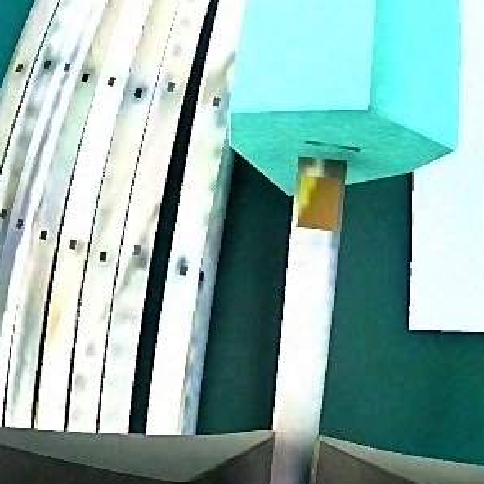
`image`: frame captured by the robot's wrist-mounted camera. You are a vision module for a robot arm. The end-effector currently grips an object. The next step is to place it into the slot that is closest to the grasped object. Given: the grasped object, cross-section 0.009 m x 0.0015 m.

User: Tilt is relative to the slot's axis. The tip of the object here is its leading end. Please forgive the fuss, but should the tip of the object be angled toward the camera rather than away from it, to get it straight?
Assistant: No
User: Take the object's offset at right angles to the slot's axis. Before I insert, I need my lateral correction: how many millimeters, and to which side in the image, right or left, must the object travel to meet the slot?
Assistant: 1.8 mm, right
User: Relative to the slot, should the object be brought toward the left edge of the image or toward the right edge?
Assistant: It should be brought toward the right edge.
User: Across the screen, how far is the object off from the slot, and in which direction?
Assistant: 1.8 mm to the left
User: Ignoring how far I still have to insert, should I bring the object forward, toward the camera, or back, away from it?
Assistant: I should bring it forward.
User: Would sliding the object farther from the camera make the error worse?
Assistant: Yes
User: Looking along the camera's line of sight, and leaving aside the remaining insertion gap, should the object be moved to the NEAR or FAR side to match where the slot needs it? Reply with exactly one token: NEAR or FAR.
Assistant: NEAR
